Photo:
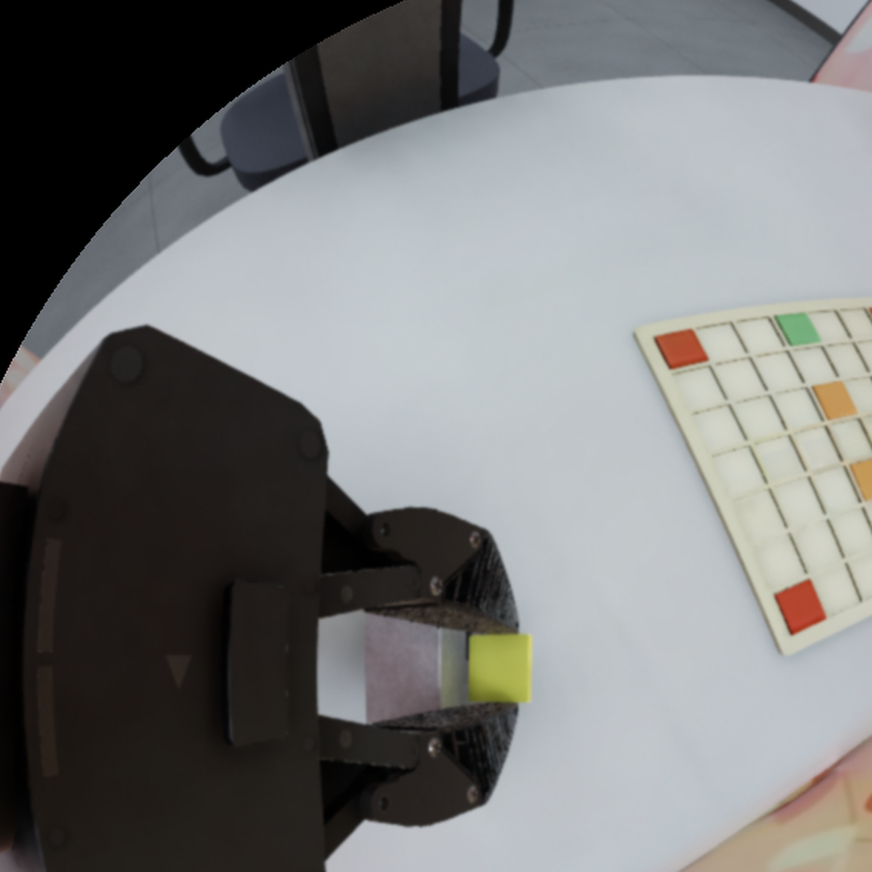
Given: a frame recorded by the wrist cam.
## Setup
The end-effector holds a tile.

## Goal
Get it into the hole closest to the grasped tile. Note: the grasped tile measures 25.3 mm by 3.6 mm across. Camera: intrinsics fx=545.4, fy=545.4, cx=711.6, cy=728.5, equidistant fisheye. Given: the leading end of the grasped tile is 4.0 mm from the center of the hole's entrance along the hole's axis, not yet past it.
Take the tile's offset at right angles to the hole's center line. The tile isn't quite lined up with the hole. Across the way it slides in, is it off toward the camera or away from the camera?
toward
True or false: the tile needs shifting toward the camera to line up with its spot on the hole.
False
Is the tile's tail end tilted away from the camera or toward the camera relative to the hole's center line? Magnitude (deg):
Toward, 1°
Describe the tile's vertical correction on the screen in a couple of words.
Move it up
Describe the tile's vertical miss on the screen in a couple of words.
Too far down
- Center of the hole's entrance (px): (468, 627)
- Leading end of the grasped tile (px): (471, 668)
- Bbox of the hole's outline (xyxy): [465, 593, 472, 660]
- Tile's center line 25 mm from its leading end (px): (528, 668)
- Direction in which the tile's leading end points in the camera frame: [-1.00, -0.03, 0.08]
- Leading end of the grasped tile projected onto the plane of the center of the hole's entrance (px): (462, 668)
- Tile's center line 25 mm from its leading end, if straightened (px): (529, 667)
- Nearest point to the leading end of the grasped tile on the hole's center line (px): (477, 626)
